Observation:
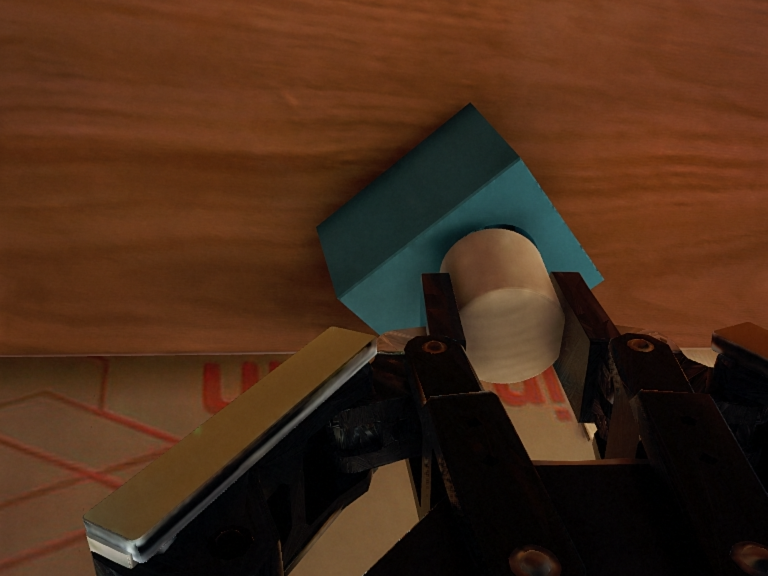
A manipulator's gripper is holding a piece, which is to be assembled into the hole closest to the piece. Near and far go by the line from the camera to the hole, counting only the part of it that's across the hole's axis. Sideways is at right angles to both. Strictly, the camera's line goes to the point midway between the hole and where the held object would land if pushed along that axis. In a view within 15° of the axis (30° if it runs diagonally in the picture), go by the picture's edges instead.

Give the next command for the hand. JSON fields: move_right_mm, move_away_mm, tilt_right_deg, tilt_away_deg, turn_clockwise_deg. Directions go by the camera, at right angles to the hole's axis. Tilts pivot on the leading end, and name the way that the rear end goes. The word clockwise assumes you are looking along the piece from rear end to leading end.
{"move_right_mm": 0.3, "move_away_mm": 5.7, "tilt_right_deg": 9, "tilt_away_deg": 11, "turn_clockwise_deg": 0}
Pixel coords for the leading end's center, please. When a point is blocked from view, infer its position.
(491, 273)
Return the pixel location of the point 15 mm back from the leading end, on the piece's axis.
(499, 304)
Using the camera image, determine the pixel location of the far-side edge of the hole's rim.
(509, 301)
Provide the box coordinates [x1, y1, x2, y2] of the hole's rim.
[439, 224, 538, 310]
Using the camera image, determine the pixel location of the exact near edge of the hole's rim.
(467, 234)
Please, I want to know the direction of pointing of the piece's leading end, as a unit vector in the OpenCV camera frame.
[0.00, -0.54, 0.84]
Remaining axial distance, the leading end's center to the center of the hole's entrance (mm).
8 mm
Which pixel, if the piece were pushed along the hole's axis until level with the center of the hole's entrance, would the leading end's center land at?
(480, 257)
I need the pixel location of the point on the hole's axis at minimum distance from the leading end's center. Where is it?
(500, 286)
